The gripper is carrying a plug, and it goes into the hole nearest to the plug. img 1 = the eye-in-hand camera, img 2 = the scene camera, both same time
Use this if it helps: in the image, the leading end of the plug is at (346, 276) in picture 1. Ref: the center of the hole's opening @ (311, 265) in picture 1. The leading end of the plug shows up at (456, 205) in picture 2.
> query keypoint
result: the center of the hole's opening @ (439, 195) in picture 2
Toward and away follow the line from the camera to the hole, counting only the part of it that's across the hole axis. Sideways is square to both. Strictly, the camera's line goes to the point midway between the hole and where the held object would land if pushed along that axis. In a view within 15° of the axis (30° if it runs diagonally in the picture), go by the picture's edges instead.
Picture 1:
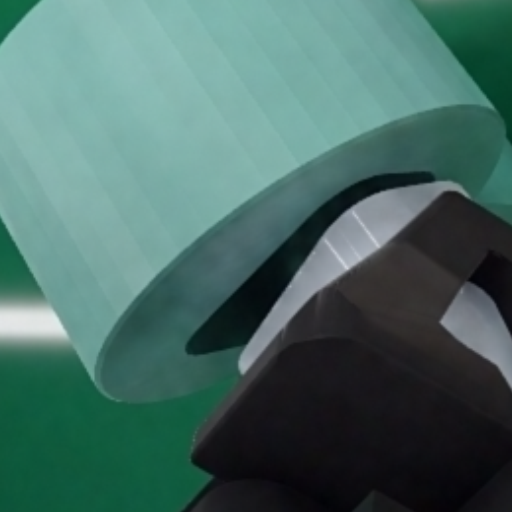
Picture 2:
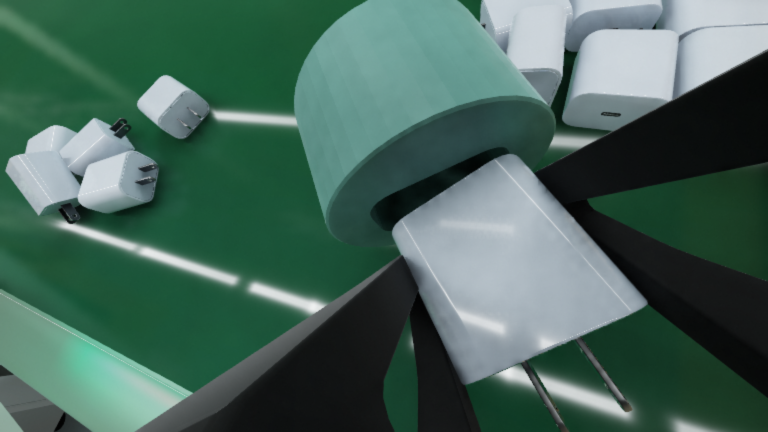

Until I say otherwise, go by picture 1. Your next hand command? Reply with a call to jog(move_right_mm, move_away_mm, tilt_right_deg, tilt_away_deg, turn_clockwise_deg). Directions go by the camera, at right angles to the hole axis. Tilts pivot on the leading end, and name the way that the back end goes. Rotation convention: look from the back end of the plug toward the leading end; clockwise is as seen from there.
jog(-3.4, 0.5, -1, 6, 11)
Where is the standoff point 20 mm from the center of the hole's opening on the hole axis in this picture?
(385, 376)
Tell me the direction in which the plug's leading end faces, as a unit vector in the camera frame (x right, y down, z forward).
[-0.52, -0.70, 0.48]
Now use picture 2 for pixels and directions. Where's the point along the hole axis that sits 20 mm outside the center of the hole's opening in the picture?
(469, 253)
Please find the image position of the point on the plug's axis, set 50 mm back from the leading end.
(569, 379)
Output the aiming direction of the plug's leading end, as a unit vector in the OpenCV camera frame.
[-0.37, -0.79, 0.49]
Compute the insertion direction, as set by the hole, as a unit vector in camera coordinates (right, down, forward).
[-0.33, -0.85, 0.41]
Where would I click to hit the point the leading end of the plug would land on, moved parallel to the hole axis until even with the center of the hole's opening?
(449, 192)
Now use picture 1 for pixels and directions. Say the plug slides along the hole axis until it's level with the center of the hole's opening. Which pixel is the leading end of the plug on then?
(329, 251)
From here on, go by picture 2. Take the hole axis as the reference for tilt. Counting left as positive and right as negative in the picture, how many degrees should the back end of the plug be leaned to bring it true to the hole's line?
5°
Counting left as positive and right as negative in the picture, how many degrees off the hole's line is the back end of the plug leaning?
-5°
